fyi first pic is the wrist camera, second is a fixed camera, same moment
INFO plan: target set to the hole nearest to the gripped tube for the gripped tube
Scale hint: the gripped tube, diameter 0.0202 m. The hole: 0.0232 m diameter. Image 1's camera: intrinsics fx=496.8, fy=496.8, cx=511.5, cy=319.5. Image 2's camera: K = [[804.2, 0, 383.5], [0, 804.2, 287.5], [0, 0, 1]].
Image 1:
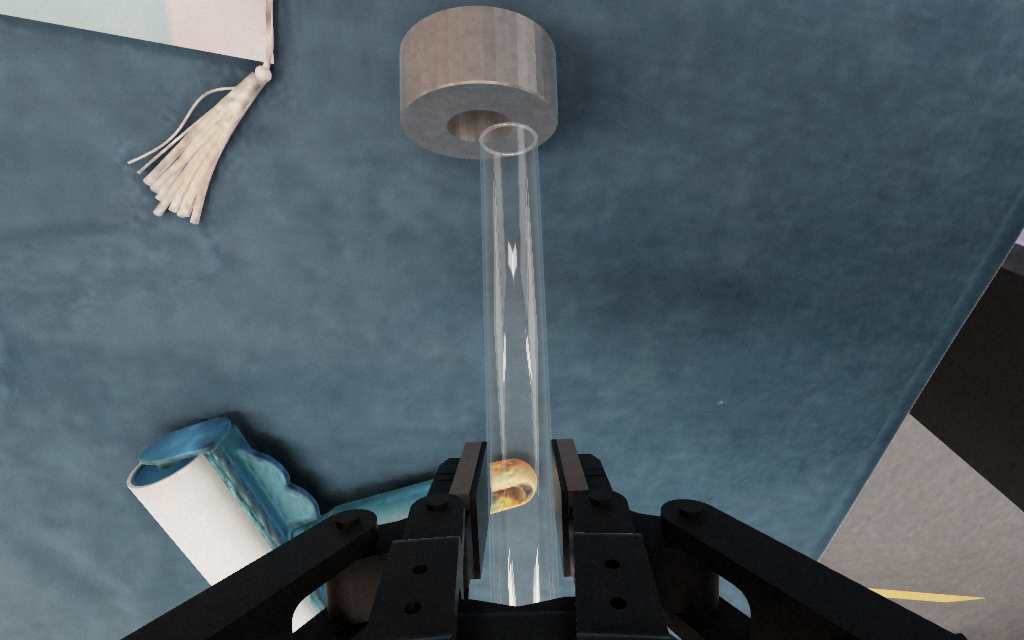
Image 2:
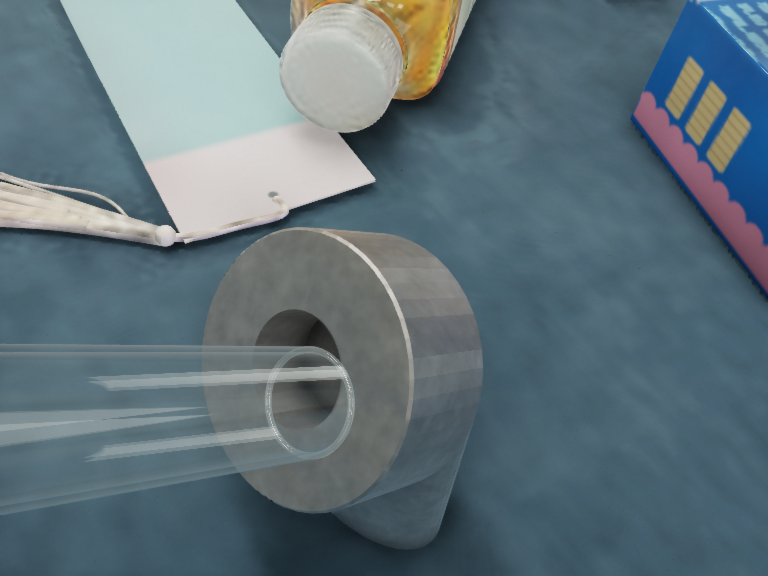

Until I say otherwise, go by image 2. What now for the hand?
Tilt the gripped tube's rear end 3 degrees toward the bottom of the picture and 4 degrees to the far side, pivoting on its leading end. Shift the gripped tube 6 mm toward the top of the picture and 8 mm to the far side. Then guide it straight in.
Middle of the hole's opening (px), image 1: (480, 127)
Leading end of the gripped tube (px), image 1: (508, 138)
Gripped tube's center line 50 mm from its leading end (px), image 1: (513, 277)
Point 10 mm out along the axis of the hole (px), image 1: (480, 154)
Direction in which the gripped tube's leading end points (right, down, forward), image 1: [-0.03, -0.98, 0.19]
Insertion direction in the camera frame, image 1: [-0.03, -0.99, 0.10]
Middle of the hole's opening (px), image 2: (294, 369)
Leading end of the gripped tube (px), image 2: (310, 402)
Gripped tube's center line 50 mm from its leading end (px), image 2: (67, 422)
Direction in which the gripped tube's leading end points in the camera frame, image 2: [0.55, 0.07, 0.84]
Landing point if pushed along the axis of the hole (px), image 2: (329, 398)
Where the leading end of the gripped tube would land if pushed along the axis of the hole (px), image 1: (508, 124)
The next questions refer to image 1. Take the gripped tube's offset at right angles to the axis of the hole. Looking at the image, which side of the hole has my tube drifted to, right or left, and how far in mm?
Right, 10 mm
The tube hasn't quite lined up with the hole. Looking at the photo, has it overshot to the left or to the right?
It has overshot to the right.
